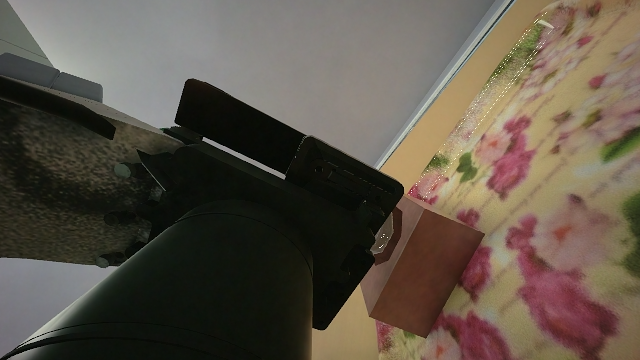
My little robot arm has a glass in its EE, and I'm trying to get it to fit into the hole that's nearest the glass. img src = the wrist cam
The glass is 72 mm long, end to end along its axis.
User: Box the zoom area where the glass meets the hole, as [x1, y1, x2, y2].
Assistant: [340, 170, 470, 300]
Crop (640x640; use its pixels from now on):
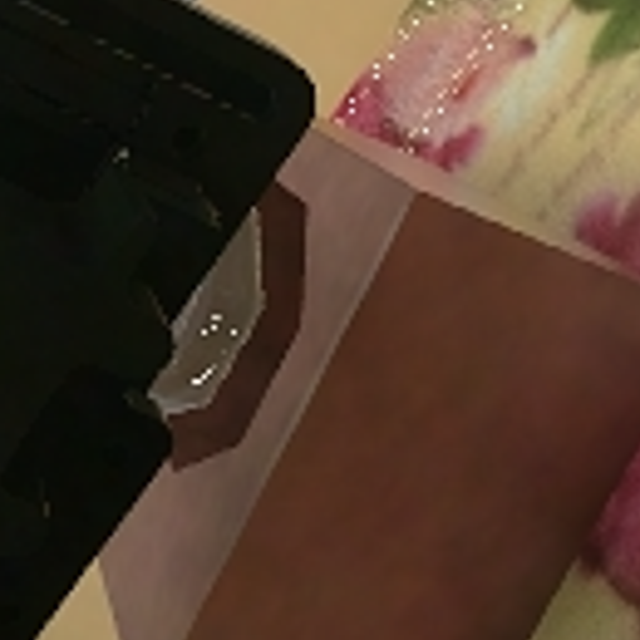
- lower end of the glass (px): (173, 293)
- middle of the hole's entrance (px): (220, 315)
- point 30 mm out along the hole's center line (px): (68, 253)
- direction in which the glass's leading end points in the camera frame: [0.87, 0.38, 0.33]
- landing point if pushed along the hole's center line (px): (204, 305)

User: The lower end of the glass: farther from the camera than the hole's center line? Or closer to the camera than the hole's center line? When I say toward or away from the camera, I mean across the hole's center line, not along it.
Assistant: farther

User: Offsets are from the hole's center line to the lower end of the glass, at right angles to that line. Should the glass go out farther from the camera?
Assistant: No

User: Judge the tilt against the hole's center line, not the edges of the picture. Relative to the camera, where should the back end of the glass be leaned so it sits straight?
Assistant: Away from the camera

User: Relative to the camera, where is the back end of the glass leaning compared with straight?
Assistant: Toward the camera
